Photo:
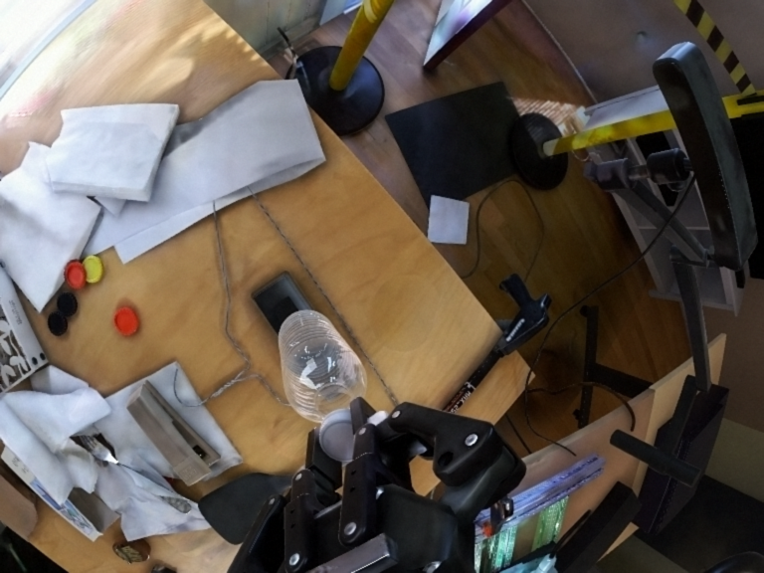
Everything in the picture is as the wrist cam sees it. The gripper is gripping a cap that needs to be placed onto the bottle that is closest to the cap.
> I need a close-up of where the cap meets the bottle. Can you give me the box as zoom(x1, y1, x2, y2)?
zoom(260, 370, 390, 500)
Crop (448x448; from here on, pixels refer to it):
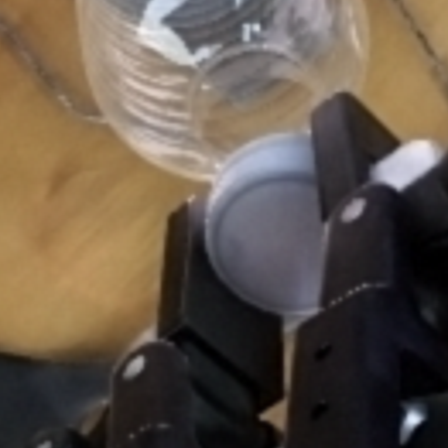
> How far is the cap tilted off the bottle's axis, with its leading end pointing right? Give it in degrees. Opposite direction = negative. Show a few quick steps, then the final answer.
Leading end at (295, 210)
10 mm back along its center line: (292, 238)
If it were straight, that would be at (309, 240)
The difference has a component of 14.9 px left
At about 6.39 px/mm, that's 14.9 / 6.39 = 2.3 mm
Its tail end leans asin(2.3 / 10) = 13° that way, so its leading end points right
=> 13
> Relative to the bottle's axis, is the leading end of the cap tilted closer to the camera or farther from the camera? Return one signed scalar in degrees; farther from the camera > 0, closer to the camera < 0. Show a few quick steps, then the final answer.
Leading end at (295, 210)
10 mm back along its center line: (292, 238)
If it were straight, that would be at (309, 240)
The difference has a component of 7.9 px closer to the camera
At about 5.3 px/mm, that's 7.9 / 5.3 = 1.5 mm
Its tail end leans asin(1.5 / 10) = 9° that way, so its leading end points farther from the camera
=> 9
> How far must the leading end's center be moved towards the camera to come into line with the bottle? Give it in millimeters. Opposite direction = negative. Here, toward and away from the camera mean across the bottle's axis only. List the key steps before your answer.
Leading end at (295, 210), bottle at (257, 113)
Gap along the axis ≈ 33.9 mm
Pushed straight on, it lands at (257, 124)
Its miss has a component of 9.2 px farther from the camera
Scale that way ≈ 4.71 px/mm
Offset = 9.2 / 4.71 = 2.0 mm
=> 2.0
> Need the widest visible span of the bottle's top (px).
146
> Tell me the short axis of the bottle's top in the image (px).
128
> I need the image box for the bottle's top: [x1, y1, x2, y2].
[184, 46, 328, 178]
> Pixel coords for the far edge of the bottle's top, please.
(283, 172)
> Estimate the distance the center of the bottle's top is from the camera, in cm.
23.1 cm
